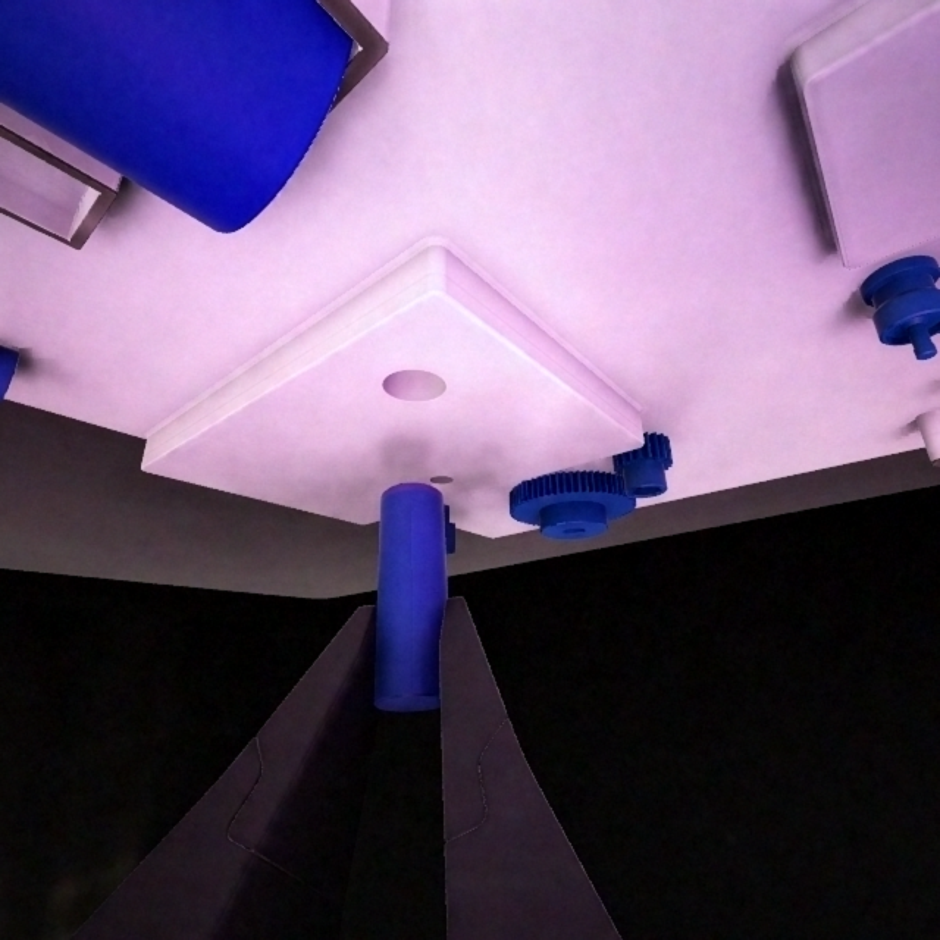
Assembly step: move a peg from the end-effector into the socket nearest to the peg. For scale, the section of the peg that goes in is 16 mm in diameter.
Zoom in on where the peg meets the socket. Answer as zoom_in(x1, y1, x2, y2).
zoom_in(120, 180, 660, 720)
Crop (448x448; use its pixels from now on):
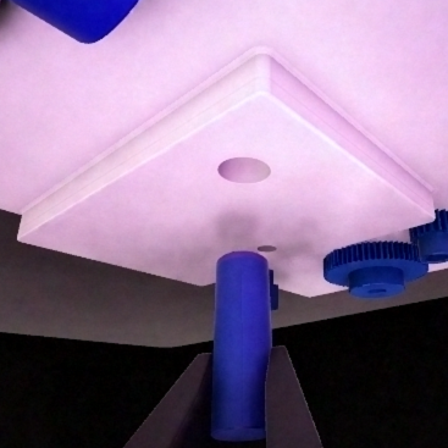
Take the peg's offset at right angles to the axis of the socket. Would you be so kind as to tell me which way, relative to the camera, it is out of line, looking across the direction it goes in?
Away from the camera
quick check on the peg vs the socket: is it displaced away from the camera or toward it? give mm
away from the camera, 5 mm
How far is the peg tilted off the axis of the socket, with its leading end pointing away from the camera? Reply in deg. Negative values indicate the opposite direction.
13
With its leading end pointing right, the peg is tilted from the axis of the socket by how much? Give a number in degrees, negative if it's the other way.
-1
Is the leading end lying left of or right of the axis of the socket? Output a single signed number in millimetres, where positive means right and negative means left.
0
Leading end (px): (242, 263)
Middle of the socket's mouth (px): (244, 171)
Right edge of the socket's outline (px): (270, 172)
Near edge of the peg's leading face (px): (242, 249)
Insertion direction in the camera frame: [-0.02, -0.93, 0.36]
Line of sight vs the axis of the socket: 60 degrees
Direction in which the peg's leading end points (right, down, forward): [-0.07, -0.82, 0.56]
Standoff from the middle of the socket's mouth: 30 mm
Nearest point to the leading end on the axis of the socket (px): (242, 258)
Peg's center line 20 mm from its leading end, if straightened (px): (241, 328)
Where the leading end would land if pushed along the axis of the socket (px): (244, 179)
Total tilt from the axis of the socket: 13 degrees
